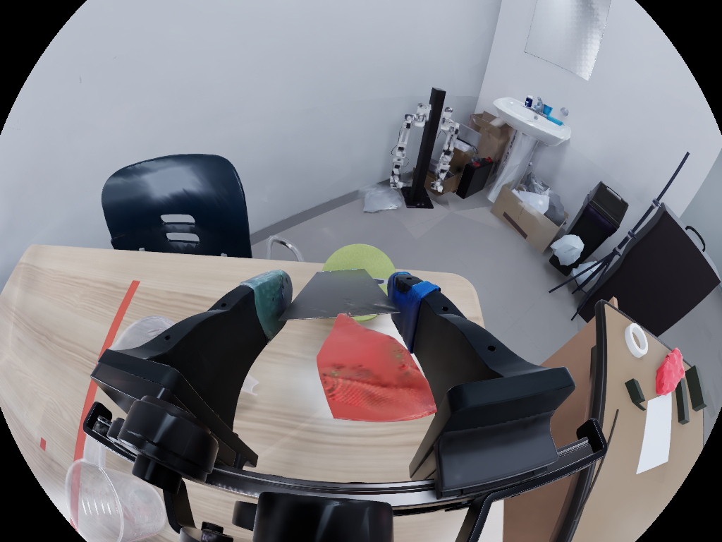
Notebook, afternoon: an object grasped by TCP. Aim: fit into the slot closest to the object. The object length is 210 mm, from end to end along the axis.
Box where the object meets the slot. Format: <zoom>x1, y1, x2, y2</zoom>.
<zoom>250, 180, 410, 340</zoom>
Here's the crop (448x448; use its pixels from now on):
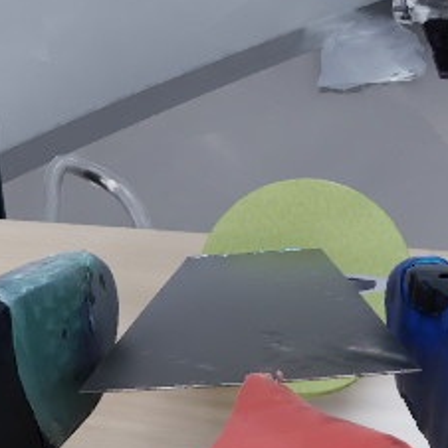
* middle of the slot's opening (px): x=305, y=288
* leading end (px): x=253, y=253
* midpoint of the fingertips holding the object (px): x=253, y=258
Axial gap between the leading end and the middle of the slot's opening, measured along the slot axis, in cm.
Can't tell exactly from nearly end-on: about 0.00 to 2.40 cm. A side view would settle it.
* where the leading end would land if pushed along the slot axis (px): x=254, y=249
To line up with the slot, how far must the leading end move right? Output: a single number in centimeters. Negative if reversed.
1.80
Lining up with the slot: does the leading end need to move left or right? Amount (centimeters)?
right, 1.80 cm
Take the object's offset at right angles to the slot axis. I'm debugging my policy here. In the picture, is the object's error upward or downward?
Upward
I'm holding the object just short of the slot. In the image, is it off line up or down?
up
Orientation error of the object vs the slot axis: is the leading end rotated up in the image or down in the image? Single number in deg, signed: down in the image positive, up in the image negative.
-1
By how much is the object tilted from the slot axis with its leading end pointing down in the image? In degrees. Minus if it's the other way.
-1
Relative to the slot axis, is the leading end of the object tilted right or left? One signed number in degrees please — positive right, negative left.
-1
